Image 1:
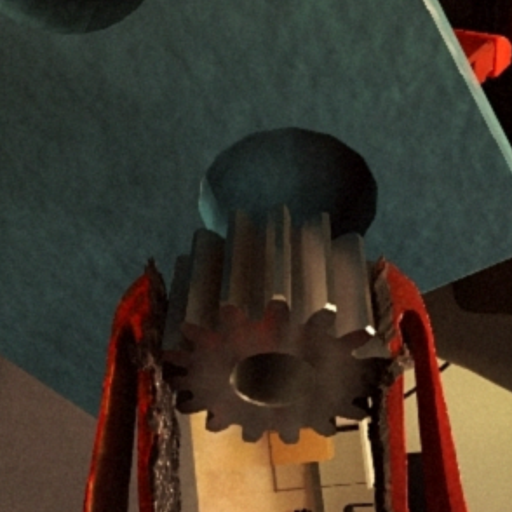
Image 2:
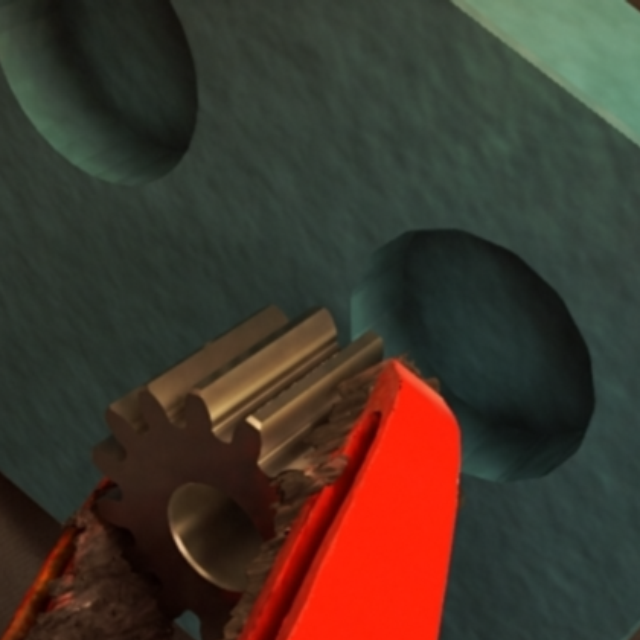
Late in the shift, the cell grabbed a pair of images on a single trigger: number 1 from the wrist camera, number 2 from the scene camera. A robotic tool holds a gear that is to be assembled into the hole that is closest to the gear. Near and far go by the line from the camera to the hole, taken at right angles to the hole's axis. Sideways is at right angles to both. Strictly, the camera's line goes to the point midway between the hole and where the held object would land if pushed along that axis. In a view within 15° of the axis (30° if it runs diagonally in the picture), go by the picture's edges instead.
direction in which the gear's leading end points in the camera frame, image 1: [0.04, -0.71, 0.71]
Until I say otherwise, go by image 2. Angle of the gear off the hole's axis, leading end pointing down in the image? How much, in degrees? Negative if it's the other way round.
2
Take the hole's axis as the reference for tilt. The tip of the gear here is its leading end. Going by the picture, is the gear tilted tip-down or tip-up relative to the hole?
tip-down
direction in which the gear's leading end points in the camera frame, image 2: [0.52, -0.46, 0.72]
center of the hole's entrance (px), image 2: (467, 360)
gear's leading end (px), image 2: (335, 444)
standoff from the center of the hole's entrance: 29.8 mm
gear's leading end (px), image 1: (275, 285)
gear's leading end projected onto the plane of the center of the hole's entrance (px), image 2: (447, 347)
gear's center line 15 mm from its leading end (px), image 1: (274, 338)
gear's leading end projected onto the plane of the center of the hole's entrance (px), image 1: (277, 196)
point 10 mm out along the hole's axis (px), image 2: (432, 391)
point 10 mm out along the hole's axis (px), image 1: (287, 232)
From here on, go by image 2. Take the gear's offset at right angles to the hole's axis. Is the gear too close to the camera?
No.
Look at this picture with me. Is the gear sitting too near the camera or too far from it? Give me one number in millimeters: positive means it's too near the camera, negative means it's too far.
-1.5 mm
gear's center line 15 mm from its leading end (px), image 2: (267, 497)
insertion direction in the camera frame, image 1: [0.05, -0.73, 0.68]
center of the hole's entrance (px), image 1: (287, 205)
